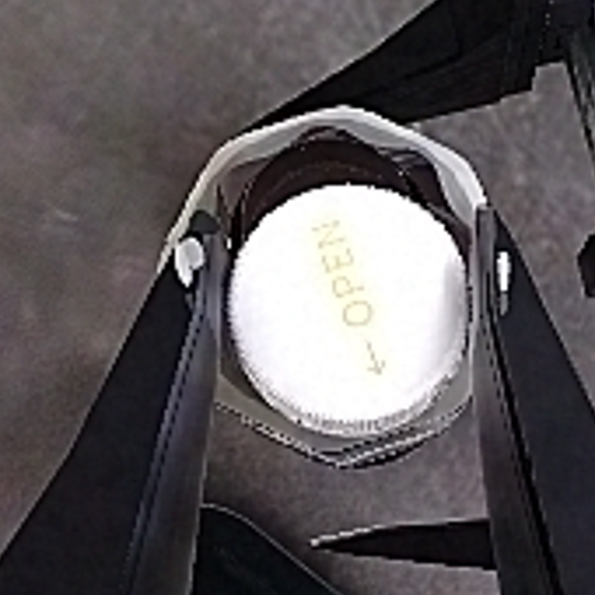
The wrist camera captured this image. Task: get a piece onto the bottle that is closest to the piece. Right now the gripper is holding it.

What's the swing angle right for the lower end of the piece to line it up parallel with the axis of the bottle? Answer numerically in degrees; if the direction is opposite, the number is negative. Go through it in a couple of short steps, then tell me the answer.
Lower end at (350,324)
10 mm back along its center line: (349,308)
If it were straight, that would be at (349,314)
The difference has a component of 0.3 px right
At about 8.07 px/mm, that's 0.3 / 8.07 = 0.0 mm
Its back end leans asin(0.0 / 10) = 0° that way
Answer: 0

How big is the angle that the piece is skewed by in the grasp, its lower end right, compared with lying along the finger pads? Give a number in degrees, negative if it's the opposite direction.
0

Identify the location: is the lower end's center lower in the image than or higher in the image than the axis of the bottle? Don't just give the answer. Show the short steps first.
Lower end at (350,324), bottle at (328,221)
Gap along the axis ≈ 2.9 mm
Pushed straight on, it lands at (351,327)
Its miss has a component of 106.3 px down in the image
Scale that way ≈ 7.21 px/mm
Offset = 106.3 / 7.21 = 14.7 mm
Answer: Lower
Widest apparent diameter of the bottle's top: 178 px
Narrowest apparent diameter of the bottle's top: 173 px
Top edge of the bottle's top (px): (330,135)
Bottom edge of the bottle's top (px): (326,310)
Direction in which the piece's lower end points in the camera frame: [-0.04, 0.39, 0.92]
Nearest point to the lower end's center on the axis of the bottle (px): (327,216)
